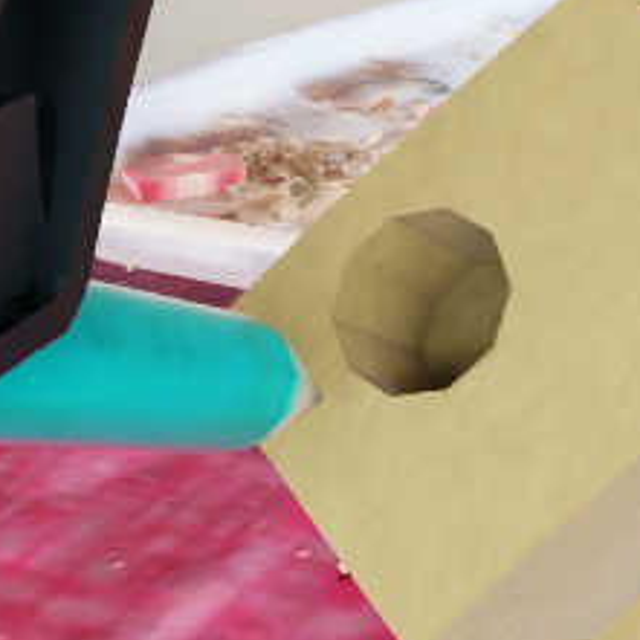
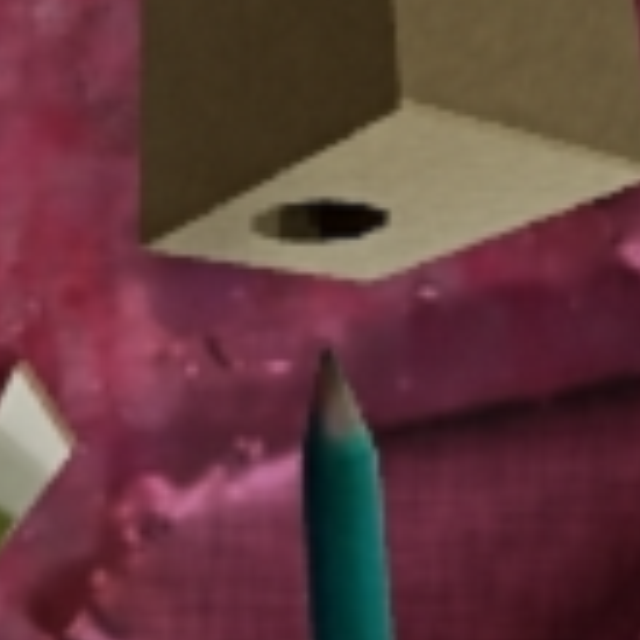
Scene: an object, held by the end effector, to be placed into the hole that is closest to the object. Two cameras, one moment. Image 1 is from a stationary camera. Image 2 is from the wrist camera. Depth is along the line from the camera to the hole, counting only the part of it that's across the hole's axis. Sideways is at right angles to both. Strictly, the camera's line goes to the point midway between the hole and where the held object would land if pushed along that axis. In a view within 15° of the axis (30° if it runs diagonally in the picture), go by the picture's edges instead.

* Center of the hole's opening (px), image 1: (418, 301)
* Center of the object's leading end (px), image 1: (316, 398)
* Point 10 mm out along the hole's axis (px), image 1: (343, 266)
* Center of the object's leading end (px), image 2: (327, 350)
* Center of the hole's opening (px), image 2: (319, 222)
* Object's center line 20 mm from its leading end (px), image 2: (343, 587)
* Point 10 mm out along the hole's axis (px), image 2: (324, 337)
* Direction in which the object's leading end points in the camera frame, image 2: [-0.07, -0.95, 0.29]
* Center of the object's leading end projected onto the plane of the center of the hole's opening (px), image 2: (322, 247)
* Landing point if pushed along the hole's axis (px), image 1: (391, 418)
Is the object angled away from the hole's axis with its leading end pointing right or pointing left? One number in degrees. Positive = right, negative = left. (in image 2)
-1
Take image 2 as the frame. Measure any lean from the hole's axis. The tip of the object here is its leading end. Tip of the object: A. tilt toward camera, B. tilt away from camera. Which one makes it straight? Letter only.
B
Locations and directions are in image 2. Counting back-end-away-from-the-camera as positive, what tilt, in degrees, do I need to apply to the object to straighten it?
-3 degrees
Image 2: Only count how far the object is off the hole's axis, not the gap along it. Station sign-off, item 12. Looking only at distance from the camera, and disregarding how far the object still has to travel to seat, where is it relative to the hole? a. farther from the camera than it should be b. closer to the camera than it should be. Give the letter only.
a
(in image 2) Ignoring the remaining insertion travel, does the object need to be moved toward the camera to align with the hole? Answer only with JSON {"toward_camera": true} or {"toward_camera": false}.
{"toward_camera": true}
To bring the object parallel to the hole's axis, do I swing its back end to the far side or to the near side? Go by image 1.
Far side
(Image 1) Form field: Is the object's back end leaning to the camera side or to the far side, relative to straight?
The back end leans 2° to the camera side.
